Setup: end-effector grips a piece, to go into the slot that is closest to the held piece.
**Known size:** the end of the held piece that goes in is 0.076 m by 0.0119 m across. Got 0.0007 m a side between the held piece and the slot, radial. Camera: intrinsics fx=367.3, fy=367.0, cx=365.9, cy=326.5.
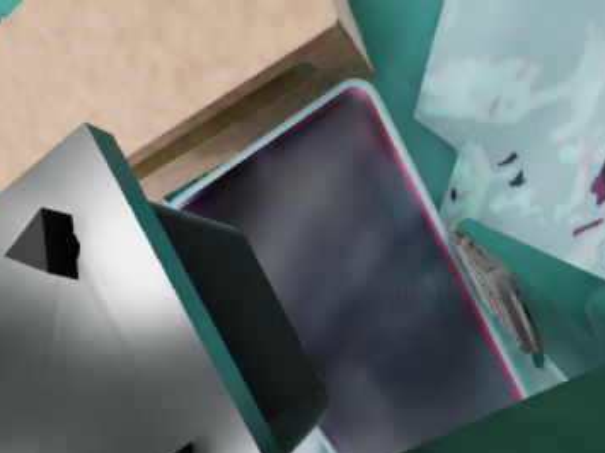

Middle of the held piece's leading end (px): (257, 144)
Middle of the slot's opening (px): (188, 142)
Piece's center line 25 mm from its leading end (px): (302, 218)
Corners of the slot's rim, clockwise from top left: (81, 199), (290, 69), (306, 79), (113, 195)
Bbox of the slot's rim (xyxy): [81, 69, 306, 199]
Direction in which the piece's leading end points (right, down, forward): [-0.50, -0.83, -0.25]
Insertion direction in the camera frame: [-0.41, -0.85, -0.33]

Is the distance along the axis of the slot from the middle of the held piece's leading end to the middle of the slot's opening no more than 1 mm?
No
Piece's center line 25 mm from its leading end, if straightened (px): (296, 222)
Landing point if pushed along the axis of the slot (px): (243, 116)

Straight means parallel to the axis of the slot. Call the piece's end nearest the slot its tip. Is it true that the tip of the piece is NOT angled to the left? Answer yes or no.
no

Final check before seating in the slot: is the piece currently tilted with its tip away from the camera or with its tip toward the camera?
It is tilted with its tip 5° away from the camera.

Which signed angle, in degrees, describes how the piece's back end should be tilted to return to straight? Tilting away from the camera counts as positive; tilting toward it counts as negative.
+5°

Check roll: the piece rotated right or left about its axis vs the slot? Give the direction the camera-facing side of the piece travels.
Right
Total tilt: 7°
